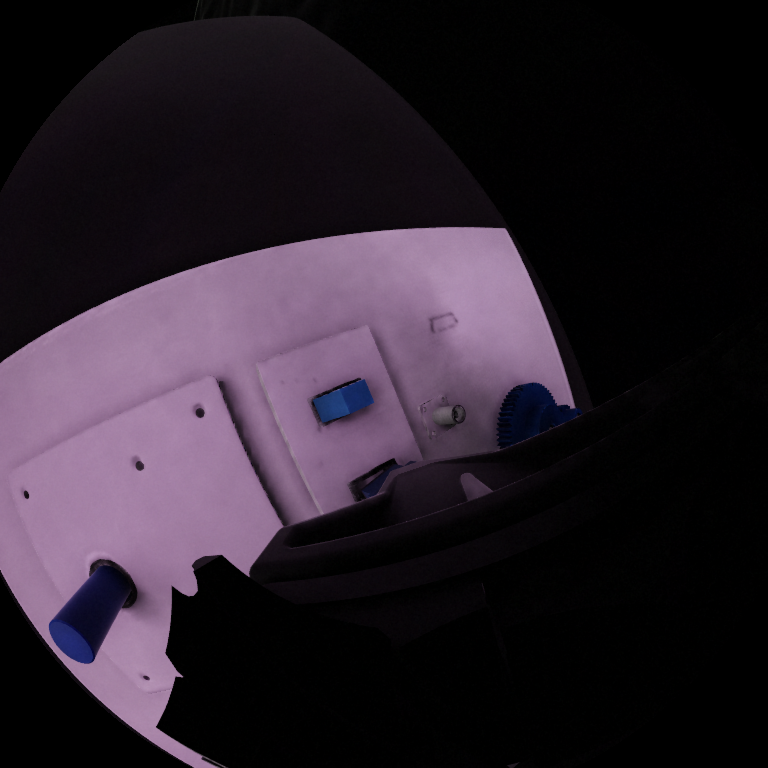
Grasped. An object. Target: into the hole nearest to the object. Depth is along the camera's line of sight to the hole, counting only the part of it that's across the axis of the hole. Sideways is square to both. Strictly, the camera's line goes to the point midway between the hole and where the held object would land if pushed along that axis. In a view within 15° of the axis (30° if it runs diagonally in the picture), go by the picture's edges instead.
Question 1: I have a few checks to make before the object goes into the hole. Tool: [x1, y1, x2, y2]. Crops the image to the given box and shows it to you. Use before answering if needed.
[320, 440, 420, 540]
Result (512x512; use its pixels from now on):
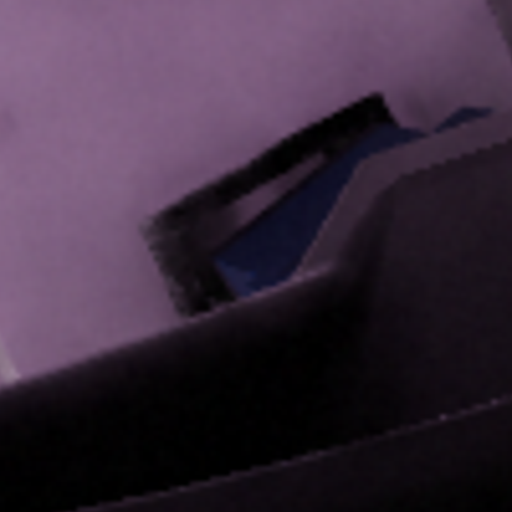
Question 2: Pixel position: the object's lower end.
(320, 232)
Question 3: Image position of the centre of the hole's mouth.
(299, 232)
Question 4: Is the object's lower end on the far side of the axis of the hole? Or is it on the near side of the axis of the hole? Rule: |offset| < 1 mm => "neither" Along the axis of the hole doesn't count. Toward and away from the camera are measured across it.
neither
